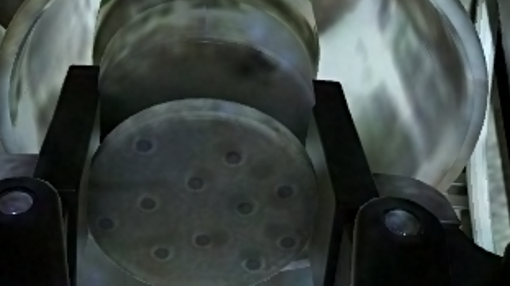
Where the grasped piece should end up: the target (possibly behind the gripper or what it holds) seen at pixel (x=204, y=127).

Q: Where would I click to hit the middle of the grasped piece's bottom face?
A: (201, 189)
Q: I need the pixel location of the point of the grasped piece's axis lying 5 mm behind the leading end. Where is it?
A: (201, 211)
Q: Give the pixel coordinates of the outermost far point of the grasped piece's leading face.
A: (199, 274)
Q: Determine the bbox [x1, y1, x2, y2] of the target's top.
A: [90, 40, 317, 203]
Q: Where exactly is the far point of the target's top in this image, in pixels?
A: (202, 204)
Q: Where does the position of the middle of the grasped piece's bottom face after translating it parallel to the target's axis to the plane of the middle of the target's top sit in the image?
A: (202, 139)
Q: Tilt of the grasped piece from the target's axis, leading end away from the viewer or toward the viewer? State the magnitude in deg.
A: 7.3° away
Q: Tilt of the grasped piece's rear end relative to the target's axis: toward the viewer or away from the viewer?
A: Toward
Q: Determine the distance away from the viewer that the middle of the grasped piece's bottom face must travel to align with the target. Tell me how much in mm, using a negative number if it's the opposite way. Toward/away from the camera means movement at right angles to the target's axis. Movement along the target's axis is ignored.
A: -2.9
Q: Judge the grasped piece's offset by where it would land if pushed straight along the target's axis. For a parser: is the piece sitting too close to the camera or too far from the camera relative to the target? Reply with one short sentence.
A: It is too far from the camera.
